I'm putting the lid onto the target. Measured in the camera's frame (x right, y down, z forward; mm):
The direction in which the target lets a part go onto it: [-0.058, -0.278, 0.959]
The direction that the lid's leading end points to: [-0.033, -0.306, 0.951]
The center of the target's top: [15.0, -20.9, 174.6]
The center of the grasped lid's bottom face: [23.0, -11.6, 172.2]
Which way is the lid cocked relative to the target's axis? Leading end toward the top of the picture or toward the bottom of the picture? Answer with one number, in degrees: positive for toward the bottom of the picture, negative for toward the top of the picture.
-2

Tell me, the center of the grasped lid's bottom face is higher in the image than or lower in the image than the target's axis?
Lower

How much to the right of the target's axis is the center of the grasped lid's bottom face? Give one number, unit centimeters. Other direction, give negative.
+0.8

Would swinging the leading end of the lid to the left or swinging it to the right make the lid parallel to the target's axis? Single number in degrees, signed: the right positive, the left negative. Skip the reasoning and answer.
-1
